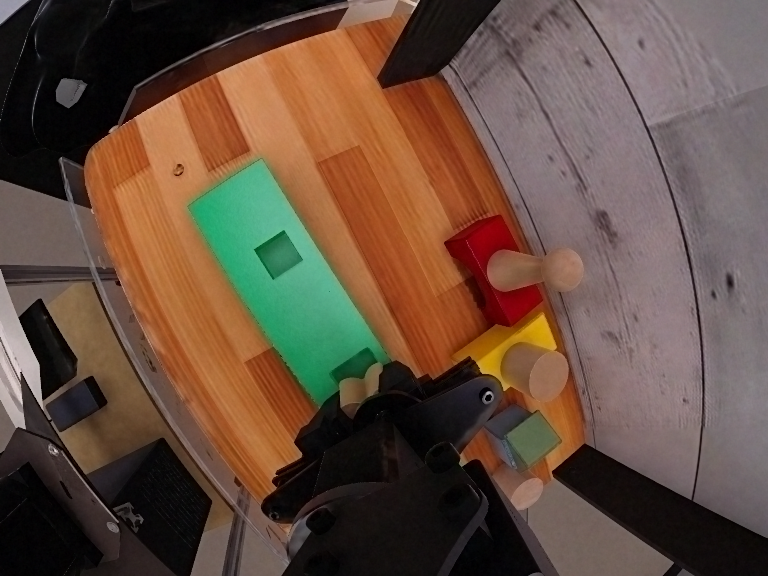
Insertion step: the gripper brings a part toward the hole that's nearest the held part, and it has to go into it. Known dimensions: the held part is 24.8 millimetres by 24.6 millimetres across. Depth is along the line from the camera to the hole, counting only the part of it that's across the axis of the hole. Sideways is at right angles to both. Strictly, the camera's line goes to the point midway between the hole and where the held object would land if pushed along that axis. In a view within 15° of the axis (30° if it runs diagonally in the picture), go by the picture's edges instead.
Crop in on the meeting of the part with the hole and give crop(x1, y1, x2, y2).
crop(280, 320, 410, 450)
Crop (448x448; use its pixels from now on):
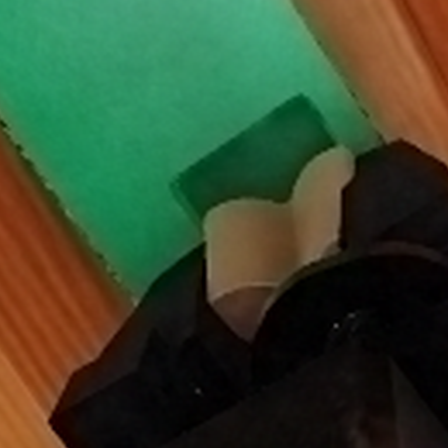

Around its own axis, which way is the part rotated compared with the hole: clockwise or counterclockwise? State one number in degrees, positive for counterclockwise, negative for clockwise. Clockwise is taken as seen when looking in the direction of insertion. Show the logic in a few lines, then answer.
Across its leading end, its midline runs from (239, 273) to (381, 202)
Matched to the hole, that would run from (242, 277) to (378, 198)
So it's rolled about 4° clockwise
Final answer: -4

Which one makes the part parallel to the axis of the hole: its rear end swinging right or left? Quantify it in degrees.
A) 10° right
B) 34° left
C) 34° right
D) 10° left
A

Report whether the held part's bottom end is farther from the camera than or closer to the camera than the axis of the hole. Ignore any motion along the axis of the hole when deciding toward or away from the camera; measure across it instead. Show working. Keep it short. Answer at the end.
Leading end at (309, 238), hole at (280, 202)
Gap along the axis ≈ 4.9 mm
Pushed straight in, it lands at (303, 229)
Its miss has a component of 34.4 px farther from the camera
Scale that way ≈ 5.97 px/mm
Offset = 34.4 / 5.97 = 5.8 mm
Final answer: farther

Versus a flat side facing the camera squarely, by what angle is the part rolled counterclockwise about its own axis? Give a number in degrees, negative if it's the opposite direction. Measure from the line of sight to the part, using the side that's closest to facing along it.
+18
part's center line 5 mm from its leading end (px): (313, 255)
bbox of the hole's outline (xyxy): [163, 88, 392, 311]
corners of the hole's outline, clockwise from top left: (163, 183), (304, 88), (392, 218), (258, 311)
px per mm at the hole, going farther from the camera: 6.0
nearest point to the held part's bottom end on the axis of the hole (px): (286, 212)
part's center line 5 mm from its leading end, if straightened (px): (316, 249)
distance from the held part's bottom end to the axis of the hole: 5.8 mm
